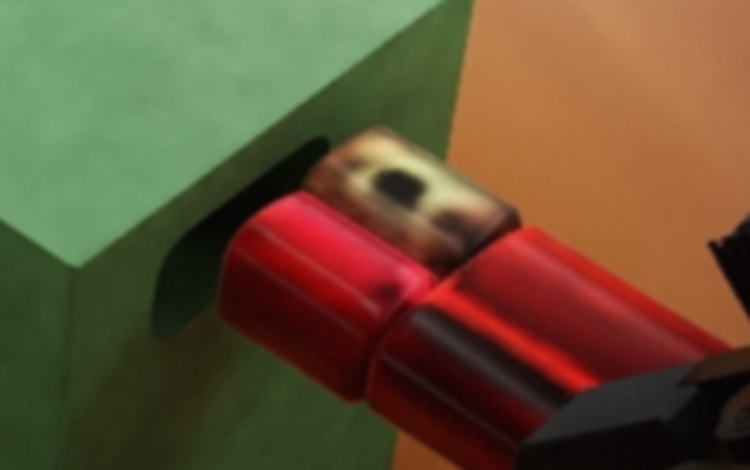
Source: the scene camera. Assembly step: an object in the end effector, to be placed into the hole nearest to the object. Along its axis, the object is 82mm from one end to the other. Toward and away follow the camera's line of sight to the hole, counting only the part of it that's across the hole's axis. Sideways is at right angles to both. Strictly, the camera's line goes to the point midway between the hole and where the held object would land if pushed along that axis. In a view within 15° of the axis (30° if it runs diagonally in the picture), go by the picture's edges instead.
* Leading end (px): x=292, y=209
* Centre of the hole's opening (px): x=243, y=234
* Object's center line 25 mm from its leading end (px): x=538, y=365
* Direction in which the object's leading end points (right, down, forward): [-0.81, -0.44, 0.39]
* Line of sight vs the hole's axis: 65°
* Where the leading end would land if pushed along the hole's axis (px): x=271, y=196
